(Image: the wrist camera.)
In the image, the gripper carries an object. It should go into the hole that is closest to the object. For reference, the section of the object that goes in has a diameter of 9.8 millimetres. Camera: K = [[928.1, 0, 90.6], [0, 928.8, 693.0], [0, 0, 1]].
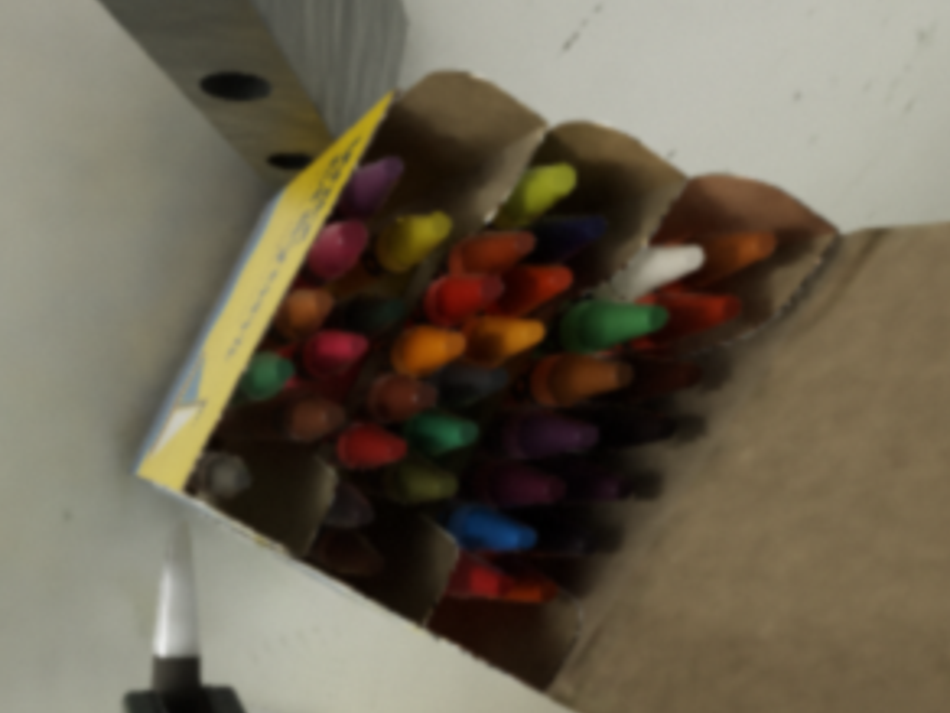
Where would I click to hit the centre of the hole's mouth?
(235, 87)
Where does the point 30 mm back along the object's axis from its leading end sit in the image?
(177, 682)
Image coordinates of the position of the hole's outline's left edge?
(198, 84)
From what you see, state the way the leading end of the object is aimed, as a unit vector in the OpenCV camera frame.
[0.00, -0.99, -0.14]
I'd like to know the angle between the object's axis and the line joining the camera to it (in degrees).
87.6°
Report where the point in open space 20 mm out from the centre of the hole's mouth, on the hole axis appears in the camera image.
(219, 216)
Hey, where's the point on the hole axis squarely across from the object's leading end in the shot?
(179, 519)
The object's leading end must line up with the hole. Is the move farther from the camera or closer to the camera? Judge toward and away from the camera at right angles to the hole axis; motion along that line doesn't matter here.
farther
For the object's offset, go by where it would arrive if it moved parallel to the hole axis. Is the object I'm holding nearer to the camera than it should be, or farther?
It's nearer than it should be.
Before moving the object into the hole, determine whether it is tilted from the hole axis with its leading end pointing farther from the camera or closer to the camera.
farther
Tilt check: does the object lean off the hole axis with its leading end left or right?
left
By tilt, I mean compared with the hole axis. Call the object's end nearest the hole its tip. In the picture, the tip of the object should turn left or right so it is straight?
right
